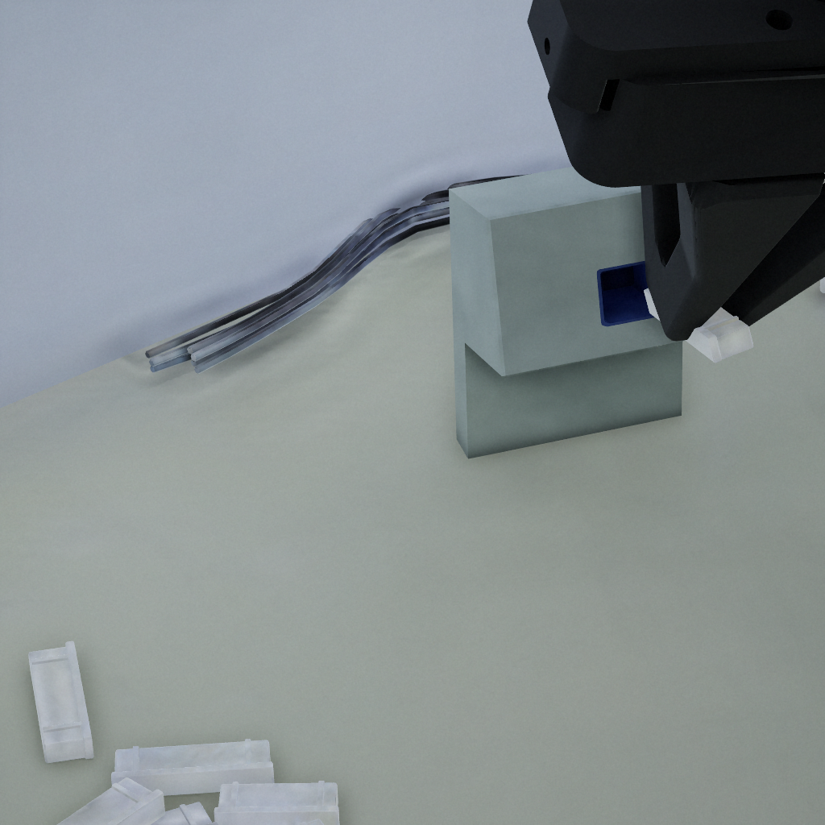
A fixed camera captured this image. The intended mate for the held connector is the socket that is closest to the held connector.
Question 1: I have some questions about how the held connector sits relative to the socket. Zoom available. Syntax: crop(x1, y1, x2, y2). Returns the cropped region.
crop(550, 180, 760, 390)
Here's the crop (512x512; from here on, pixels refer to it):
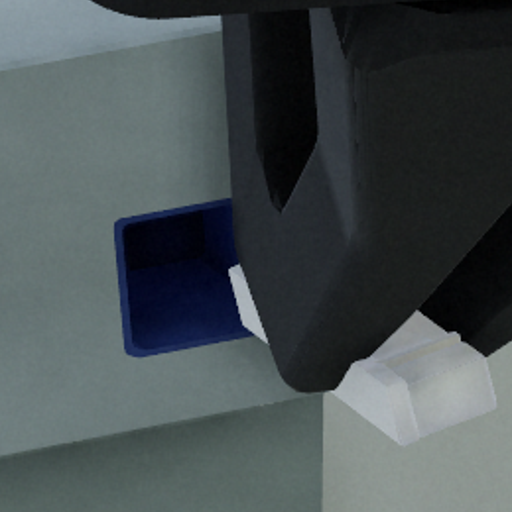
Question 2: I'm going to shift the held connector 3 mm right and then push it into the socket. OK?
Not yet. That move goes the wrong way. Twist the held connector 10° clockwise, as seen from its rear end. Shift the held connector 3 mm left. Then guide it straight in.
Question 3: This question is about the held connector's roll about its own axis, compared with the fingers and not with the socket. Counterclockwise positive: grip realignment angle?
-16°
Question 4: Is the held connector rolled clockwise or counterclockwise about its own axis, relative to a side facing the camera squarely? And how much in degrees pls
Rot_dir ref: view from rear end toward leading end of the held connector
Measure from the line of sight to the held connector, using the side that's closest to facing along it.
clockwise, 36°
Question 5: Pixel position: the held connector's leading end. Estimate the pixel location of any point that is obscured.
(282, 279)
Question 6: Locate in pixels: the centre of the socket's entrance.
(208, 273)
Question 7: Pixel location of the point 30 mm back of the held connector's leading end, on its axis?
(438, 394)
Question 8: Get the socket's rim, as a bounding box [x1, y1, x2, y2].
[121, 194, 294, 352]
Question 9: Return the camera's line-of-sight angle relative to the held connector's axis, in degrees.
26°
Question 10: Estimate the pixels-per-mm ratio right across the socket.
13.0
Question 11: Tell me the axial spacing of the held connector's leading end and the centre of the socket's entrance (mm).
7 mm
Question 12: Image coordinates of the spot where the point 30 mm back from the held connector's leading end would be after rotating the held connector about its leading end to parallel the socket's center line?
(438, 392)
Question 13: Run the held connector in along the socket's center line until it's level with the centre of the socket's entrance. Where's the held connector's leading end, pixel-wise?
(247, 254)
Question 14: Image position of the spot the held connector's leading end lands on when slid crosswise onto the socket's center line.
(243, 298)
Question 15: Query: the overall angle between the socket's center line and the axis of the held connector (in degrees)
0°
